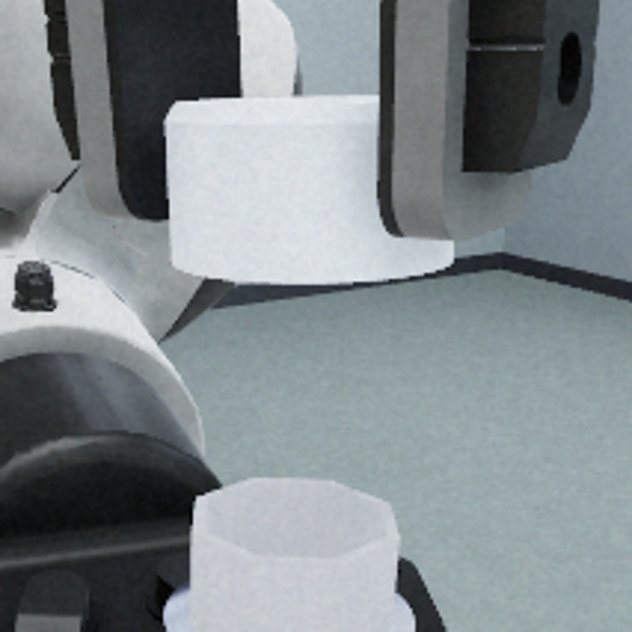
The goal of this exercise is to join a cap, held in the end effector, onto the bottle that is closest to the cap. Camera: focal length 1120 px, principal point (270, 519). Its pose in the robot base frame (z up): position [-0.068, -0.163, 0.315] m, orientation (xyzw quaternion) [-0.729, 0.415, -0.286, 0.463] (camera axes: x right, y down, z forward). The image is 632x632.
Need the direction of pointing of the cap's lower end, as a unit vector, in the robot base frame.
[0.00, -0.06, -1.00]
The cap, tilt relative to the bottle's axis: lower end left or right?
Right
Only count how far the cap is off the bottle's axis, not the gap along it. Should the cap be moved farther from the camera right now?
No
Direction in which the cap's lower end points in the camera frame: [0.02, 0.93, 0.38]
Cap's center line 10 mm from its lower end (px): (311, 165)
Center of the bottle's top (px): (294, 516)
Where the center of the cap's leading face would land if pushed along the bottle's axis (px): (299, 505)
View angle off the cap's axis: 81°
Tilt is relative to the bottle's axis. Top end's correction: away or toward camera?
toward
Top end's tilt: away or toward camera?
away
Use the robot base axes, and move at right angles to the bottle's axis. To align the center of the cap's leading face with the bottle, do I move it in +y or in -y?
-y
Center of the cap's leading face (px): (311, 258)
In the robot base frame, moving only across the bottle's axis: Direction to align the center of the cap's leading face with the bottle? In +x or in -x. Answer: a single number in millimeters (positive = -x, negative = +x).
+3.3
